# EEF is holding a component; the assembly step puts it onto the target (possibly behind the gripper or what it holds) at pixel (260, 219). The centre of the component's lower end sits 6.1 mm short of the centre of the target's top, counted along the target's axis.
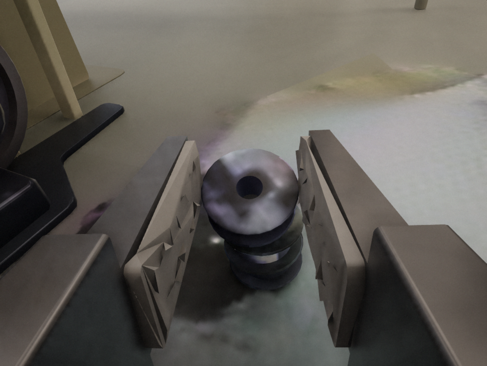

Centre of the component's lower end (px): (251,204)
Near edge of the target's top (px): (264,254)
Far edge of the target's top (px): (257,191)
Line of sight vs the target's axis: 42.1°
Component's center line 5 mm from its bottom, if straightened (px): (249,190)
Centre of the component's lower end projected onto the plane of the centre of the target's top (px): (252,221)
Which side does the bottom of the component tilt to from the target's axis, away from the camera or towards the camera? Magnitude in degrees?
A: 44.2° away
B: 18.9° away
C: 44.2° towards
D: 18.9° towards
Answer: B
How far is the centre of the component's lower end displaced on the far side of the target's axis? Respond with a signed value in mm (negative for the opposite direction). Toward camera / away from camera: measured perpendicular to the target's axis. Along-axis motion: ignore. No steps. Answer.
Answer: 0
